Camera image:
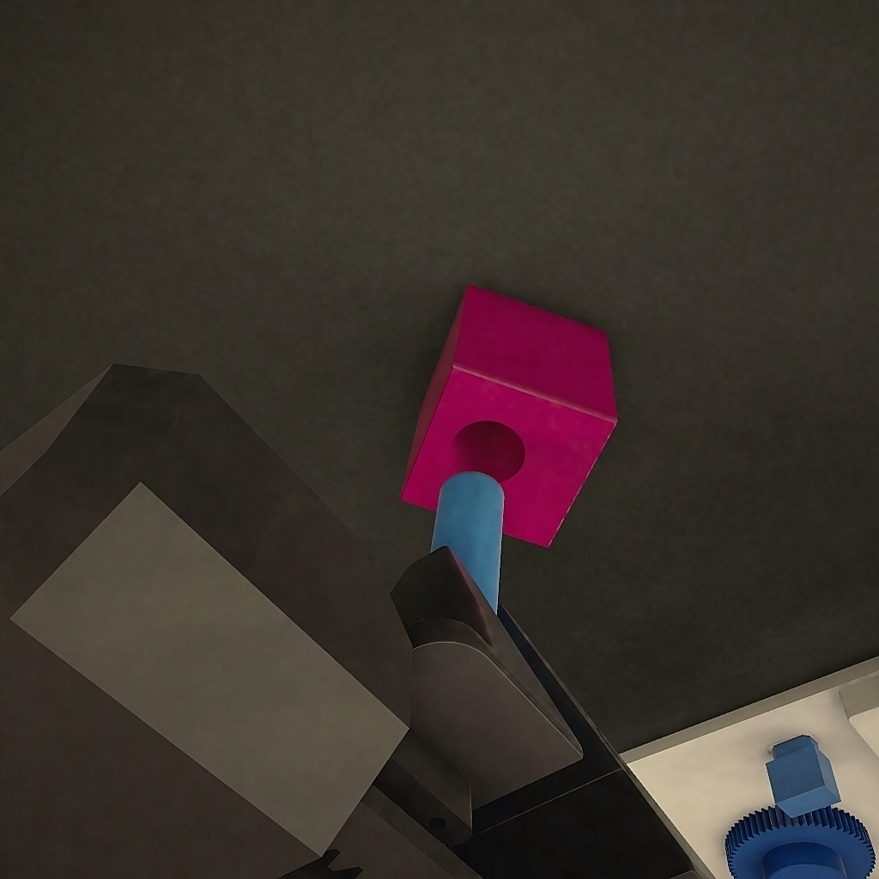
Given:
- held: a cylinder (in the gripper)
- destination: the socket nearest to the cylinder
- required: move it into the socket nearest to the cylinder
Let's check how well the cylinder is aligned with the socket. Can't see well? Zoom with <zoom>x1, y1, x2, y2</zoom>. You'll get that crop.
<zoom>360, 360, 610, 610</zoom>
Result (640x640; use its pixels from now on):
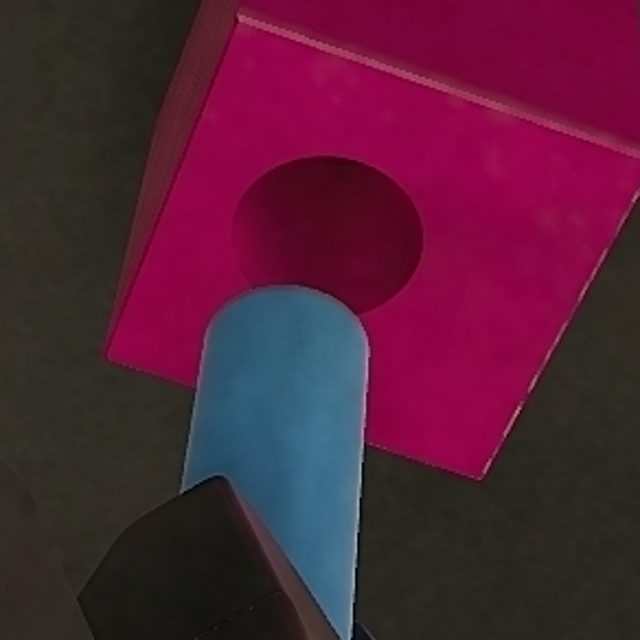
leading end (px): (287, 347)
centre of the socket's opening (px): (326, 239)
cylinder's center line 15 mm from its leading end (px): (275, 449)
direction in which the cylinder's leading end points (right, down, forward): [0.10, -0.58, 0.81]
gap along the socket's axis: 22.5 mm
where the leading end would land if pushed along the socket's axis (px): (302, 216)
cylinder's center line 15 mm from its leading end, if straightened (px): (275, 447)
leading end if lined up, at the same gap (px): (312, 370)
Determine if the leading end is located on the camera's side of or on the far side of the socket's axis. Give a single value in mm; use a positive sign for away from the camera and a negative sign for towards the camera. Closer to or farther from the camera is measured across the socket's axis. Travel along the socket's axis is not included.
-2.6
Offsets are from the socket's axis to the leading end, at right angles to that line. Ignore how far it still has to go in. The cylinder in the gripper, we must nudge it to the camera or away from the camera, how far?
Away from the camera, 2.6 mm.
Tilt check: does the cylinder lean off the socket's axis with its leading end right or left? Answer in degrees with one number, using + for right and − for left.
0
